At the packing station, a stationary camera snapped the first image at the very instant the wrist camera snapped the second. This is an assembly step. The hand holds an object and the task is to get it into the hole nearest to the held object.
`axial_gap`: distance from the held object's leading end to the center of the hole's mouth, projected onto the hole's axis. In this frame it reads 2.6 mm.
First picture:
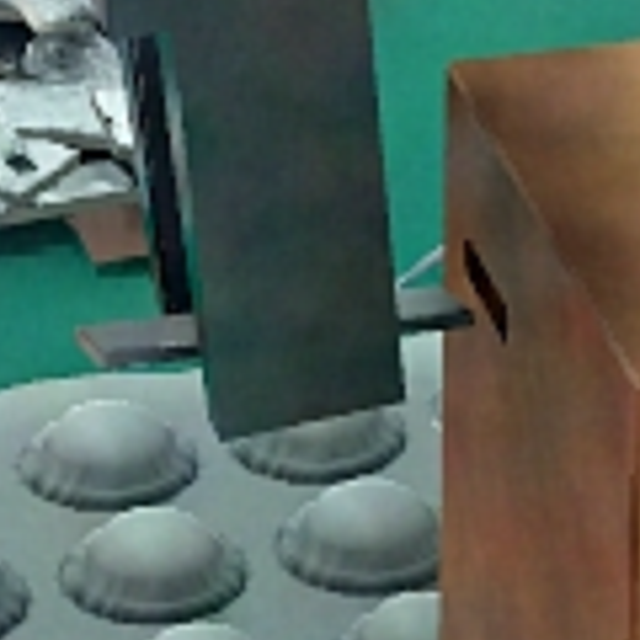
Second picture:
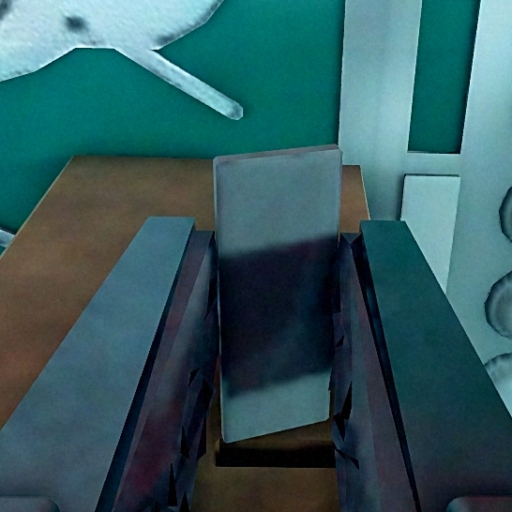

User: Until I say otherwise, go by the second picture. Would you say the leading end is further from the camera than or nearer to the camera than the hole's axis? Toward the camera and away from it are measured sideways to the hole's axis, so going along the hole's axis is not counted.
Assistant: Further

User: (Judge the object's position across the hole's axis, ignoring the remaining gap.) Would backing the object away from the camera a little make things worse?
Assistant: Yes

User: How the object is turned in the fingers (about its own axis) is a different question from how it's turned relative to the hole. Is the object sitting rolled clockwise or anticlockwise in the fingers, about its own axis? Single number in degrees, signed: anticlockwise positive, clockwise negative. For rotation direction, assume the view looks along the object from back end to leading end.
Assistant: 17

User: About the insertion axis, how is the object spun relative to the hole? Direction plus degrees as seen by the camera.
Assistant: CCW 17°

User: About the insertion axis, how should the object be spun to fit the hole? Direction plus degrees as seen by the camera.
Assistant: CW 17°

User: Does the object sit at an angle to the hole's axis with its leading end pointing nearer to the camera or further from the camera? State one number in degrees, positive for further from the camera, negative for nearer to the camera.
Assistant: 1

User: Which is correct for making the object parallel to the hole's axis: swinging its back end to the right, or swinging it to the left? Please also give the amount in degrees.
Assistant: Right, 1°

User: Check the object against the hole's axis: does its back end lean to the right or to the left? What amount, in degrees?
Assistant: Left, 1°

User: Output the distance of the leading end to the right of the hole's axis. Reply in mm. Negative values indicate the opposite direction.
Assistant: -0.3

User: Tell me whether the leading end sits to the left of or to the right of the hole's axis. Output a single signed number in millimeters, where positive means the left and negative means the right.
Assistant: 0.3
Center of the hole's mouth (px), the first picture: [486, 290]
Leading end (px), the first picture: [456, 305]
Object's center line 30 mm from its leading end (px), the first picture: [111, 345]
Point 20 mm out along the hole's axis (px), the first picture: [256, 317]
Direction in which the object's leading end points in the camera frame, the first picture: [0.98, -0.11, 0.18]
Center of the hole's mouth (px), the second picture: [277, 453]
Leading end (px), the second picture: [276, 427]
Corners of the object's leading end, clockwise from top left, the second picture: [221, 433], [324, 410], [329, 421], [224, 445]
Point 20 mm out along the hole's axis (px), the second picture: [282, 296]
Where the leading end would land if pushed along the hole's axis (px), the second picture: [275, 445]
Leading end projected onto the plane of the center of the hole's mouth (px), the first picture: [486, 302]

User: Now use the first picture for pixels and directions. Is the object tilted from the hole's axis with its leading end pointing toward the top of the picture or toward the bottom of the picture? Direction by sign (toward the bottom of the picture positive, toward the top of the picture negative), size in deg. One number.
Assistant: 0
